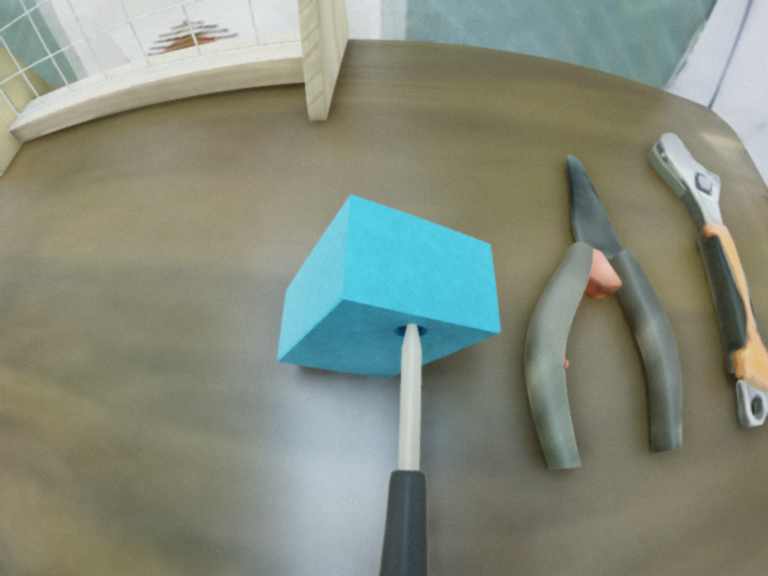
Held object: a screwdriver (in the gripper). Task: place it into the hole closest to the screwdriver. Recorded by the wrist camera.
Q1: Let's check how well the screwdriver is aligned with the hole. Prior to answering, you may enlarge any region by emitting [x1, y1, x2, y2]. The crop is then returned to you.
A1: [310, 290, 510, 490]
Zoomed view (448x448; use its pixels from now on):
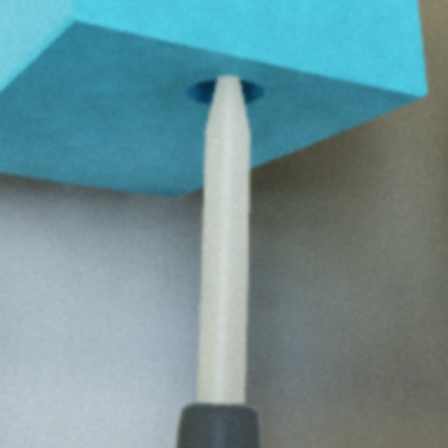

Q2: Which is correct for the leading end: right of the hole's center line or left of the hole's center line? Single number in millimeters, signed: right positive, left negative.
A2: +0.4

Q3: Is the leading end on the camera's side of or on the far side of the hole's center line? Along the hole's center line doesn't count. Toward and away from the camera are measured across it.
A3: camera's side

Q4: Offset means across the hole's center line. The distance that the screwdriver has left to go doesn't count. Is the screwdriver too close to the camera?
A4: Yes.

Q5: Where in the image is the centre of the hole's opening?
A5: (225, 92)

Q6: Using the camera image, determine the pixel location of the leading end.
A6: (228, 78)

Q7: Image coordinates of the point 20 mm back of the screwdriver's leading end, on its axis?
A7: (224, 264)

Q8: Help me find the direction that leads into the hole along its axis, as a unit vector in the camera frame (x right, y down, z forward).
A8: [0.02, -0.90, 0.44]

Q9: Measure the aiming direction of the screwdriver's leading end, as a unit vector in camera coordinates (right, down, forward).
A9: [0.04, -0.91, 0.41]

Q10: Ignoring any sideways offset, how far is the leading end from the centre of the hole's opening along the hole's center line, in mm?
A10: 0.7 mm

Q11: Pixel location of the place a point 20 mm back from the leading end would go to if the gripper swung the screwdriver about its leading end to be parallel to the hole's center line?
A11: (228, 264)

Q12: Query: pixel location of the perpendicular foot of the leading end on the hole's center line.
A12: (225, 98)

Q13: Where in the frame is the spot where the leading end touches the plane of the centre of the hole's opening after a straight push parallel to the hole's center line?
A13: (228, 72)

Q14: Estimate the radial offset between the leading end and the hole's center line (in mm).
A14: 6.6
